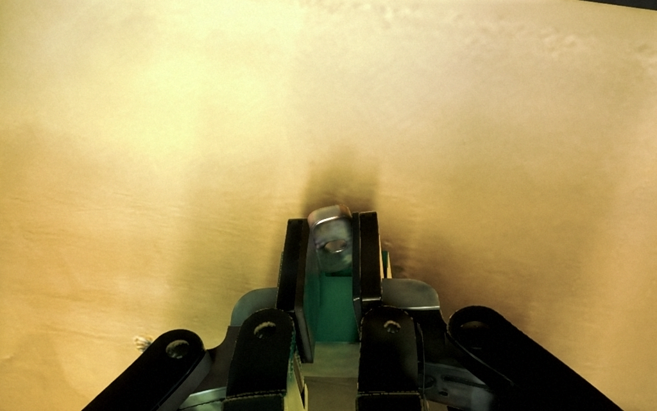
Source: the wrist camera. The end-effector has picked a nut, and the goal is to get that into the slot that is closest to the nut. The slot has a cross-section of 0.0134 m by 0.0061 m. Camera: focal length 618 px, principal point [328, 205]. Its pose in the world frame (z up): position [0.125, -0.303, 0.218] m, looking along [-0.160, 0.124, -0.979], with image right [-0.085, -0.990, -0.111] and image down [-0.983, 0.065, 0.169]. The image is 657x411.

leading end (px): [338, 264]
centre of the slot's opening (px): [347, 268]
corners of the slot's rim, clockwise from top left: [326, 259], [369, 259], [368, 276], [324, 276]
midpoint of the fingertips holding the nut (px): [335, 242]
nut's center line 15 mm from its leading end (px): [332, 235]
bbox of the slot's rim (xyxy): [324, 259, 369, 276]
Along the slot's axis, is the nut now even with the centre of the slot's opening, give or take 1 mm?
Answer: no
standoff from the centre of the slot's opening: 3.5 mm
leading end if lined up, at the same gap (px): [345, 262]
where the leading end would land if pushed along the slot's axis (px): [340, 270]
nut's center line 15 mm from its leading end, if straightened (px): [331, 239]
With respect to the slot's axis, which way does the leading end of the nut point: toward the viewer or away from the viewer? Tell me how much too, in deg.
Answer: 4° toward
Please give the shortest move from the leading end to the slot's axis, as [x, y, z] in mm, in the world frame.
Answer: [0.5, -2.1, -0.5]
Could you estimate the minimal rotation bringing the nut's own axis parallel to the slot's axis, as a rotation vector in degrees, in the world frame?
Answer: [-1, -5, 1]
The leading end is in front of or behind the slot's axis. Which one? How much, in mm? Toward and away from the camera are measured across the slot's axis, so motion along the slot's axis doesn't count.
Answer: 0.2 mm in front
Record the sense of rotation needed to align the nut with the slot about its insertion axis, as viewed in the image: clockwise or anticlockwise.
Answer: clockwise
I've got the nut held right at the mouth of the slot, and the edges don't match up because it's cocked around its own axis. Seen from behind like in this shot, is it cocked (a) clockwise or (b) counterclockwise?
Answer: b
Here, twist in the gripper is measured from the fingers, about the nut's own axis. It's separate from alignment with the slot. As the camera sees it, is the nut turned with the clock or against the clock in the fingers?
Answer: against
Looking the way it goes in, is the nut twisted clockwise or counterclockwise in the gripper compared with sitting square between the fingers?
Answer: It's twisted counterclockwise in the gripper.
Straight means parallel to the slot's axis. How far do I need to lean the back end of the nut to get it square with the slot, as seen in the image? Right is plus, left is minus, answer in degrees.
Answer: -2°
